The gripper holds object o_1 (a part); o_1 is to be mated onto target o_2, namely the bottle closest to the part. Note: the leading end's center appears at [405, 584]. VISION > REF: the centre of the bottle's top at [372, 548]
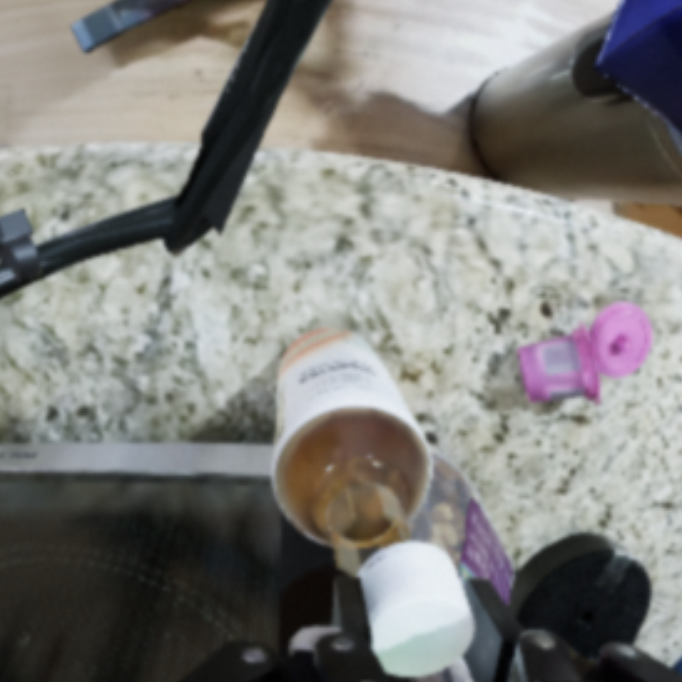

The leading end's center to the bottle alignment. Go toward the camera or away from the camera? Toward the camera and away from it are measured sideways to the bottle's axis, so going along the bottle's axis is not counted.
Toward

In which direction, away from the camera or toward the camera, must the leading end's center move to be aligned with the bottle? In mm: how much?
Toward, 4.7 mm

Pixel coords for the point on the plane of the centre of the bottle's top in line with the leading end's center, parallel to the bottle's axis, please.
[396, 554]

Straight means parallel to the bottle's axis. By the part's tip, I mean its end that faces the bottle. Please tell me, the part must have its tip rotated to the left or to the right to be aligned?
To the left.

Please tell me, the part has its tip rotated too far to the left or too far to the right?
Too far to the right.

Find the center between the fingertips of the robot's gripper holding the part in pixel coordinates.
[408, 607]

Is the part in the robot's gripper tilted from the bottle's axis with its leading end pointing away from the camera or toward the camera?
Toward

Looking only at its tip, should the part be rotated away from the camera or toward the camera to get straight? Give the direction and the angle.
Away from the camera, 4°

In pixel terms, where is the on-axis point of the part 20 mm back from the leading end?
[414, 630]

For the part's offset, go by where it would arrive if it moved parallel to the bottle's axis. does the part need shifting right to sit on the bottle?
no

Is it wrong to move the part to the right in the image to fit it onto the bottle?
Yes

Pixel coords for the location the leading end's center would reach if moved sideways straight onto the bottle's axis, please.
[379, 577]

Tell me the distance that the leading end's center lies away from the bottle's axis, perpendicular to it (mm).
8.2 mm
